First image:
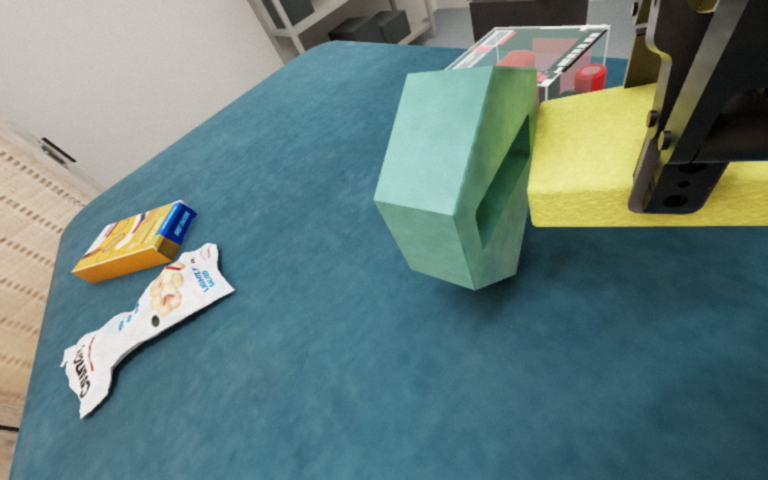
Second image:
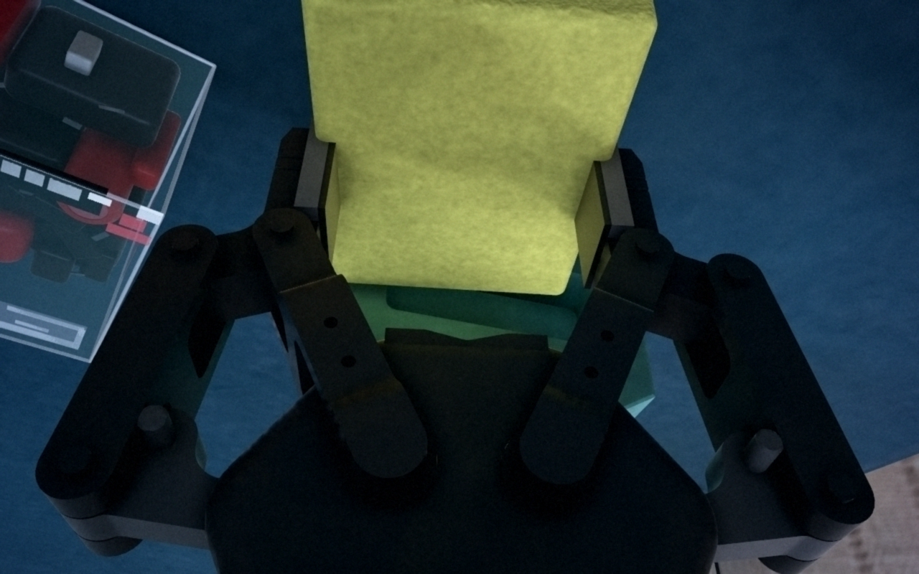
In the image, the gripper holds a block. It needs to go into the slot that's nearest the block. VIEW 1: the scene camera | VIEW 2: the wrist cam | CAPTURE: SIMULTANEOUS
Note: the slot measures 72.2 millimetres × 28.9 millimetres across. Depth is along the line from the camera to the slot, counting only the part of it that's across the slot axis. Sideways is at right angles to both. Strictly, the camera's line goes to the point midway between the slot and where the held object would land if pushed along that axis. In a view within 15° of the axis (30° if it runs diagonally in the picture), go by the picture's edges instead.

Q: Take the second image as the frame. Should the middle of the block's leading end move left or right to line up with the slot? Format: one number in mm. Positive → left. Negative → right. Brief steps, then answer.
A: Leading end at (449, 256), slot at (499, 291)
Gap along the axis ≈ 8.2 mm
Pushed straight in, it lands at (442, 272)
Its miss has a component of 59.6 px left
Scale that way ≈ 3.15 px/mm
Offset = 59.6 / 3.15 = 18.9 mm
So: -18.9
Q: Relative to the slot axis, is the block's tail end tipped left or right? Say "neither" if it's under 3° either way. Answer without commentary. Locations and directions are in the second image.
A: left
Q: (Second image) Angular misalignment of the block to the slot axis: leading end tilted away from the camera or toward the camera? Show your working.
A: Leading end at (449, 256)
50 mm back along its center line: (462, 139)
If it were straight, that would be at (502, 135)
The difference has a component of 17.1 px toward the camera
At about 2.46 px/mm, that's 17.1 / 2.46 = 7.0 mm
Its tail end leans asin(7.0 / 50) = 8° that way, so its leading end points away from the camera
So: away
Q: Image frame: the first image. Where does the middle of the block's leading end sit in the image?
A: (535, 161)
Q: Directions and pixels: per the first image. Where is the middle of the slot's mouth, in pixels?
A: (506, 180)
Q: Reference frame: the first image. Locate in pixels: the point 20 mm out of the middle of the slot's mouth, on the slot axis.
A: (549, 184)
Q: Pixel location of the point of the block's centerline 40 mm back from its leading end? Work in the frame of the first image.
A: (632, 151)
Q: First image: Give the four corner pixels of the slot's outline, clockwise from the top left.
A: (528, 111), (530, 155), (483, 251), (474, 213)
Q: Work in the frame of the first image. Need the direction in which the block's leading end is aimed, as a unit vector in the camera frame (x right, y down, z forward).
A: [-0.85, -0.02, 0.53]
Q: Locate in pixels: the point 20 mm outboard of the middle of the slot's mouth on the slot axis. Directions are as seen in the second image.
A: (520, 252)
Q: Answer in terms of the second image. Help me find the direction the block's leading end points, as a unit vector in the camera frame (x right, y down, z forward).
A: [-0.08, 0.56, 0.82]
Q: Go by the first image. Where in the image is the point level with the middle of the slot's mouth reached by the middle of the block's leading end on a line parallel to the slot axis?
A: (519, 160)
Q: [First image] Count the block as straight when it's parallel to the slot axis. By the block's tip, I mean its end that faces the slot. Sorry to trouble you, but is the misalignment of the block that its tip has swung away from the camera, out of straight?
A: No
